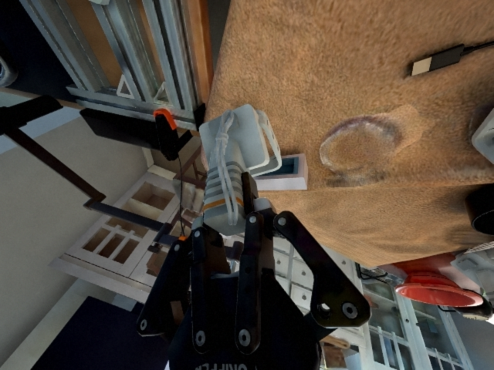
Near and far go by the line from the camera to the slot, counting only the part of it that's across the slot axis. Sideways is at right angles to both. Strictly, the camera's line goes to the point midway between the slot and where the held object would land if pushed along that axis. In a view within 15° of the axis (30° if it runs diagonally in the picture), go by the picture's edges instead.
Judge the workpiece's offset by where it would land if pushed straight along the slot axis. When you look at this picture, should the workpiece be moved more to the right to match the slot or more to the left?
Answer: right

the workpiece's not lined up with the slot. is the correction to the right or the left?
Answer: to the right

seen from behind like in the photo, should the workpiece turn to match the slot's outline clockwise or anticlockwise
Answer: clockwise

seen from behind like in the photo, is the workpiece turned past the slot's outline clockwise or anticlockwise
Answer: anticlockwise

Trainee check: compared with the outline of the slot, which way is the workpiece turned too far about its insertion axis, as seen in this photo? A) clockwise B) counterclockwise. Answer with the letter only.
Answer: B

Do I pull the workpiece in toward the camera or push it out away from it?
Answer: Push it out away from the camera, 13 mm.

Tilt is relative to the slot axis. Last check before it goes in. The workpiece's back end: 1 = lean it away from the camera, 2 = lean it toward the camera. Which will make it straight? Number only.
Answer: 2
